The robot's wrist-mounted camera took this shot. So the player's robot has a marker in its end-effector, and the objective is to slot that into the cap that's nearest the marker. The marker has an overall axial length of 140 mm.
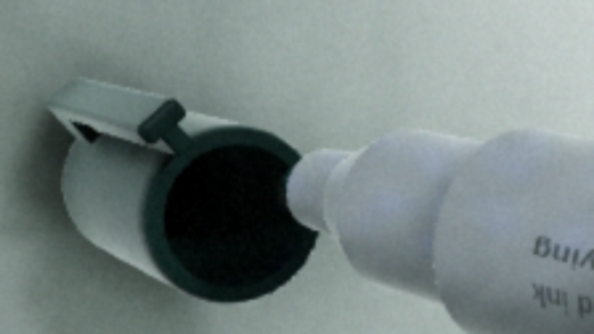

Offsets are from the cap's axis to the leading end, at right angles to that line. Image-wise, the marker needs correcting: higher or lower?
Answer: Lower
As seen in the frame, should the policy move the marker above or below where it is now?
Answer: Below
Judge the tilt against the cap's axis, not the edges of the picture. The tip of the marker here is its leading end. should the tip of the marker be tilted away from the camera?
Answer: yes
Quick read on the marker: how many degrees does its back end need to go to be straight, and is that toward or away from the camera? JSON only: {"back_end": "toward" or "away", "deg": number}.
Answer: {"back_end": "toward", "deg": 16}
